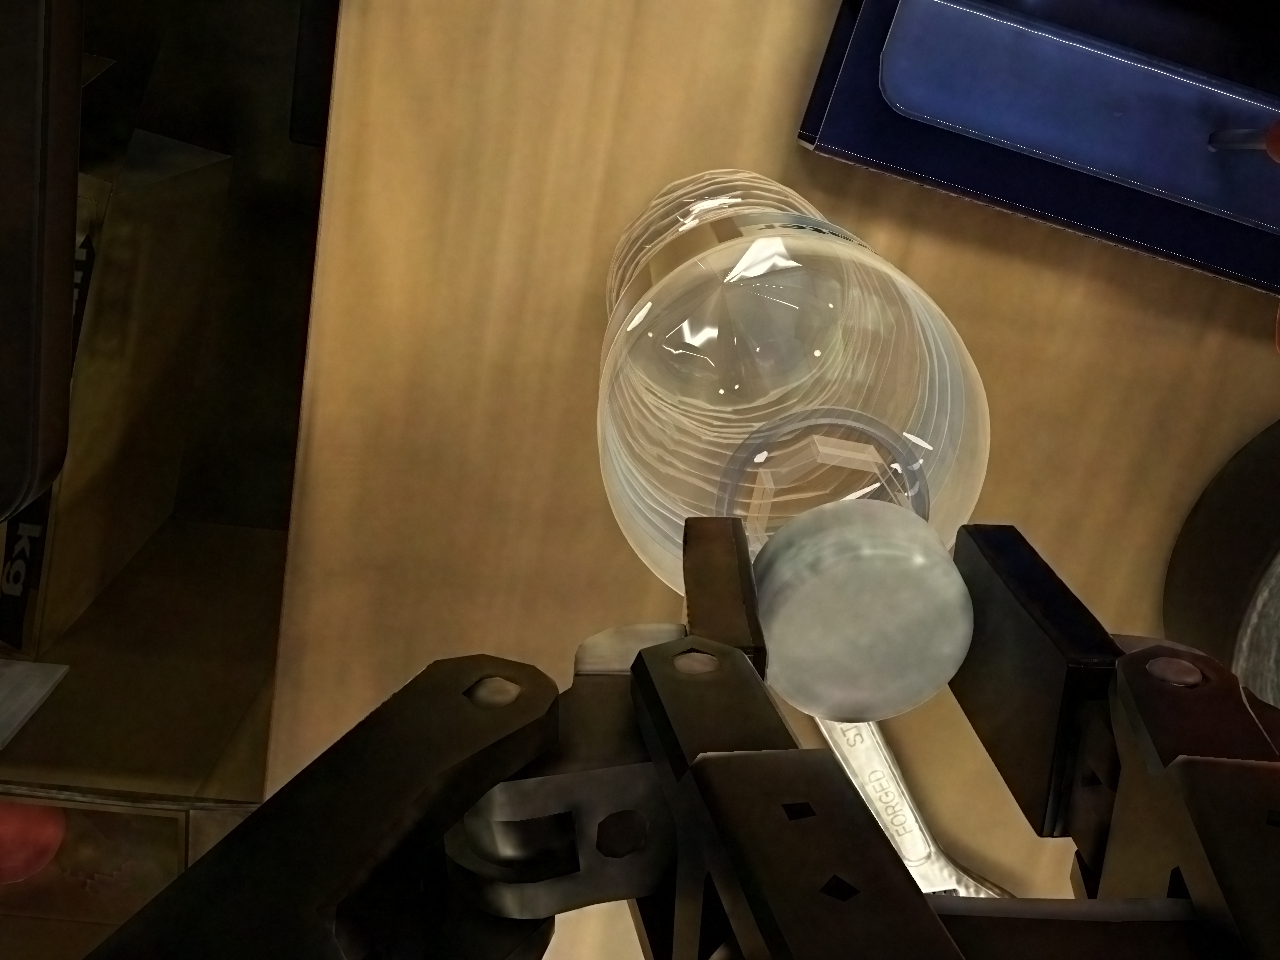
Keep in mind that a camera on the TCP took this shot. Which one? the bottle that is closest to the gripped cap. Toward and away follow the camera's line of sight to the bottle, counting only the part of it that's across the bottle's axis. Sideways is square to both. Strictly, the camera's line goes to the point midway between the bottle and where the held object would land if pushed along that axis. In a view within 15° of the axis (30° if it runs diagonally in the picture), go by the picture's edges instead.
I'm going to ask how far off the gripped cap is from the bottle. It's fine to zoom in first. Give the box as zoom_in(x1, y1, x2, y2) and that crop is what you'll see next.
zoom_in(670, 340, 1030, 700)
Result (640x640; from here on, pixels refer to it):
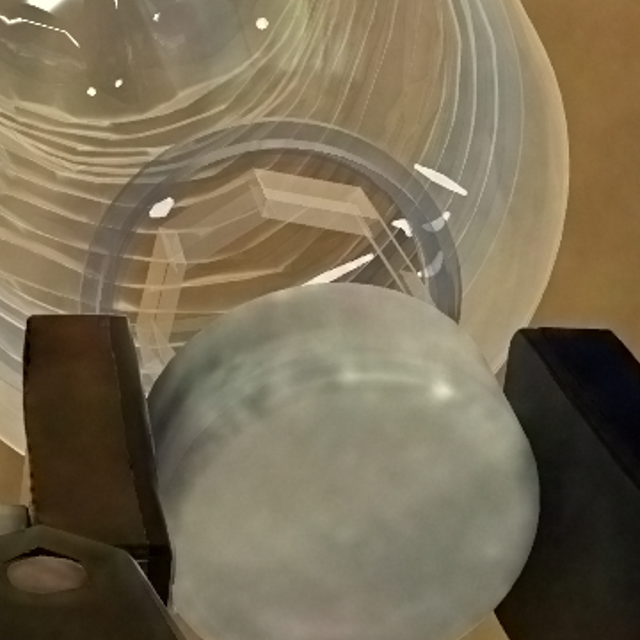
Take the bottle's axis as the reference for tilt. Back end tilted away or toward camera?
away
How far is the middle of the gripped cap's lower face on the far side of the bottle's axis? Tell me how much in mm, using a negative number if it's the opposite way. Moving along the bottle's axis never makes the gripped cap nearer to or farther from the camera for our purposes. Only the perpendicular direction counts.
4.7
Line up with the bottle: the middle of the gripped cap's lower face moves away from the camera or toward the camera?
Toward
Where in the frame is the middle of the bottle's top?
(289, 339)
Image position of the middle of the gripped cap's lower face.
(318, 445)
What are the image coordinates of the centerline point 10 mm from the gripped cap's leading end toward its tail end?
(342, 530)
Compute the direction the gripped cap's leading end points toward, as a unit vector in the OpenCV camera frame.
[-0.03, -0.49, 0.87]
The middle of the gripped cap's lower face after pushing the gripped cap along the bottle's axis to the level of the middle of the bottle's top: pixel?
(300, 397)
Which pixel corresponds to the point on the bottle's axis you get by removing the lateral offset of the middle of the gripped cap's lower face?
(306, 384)
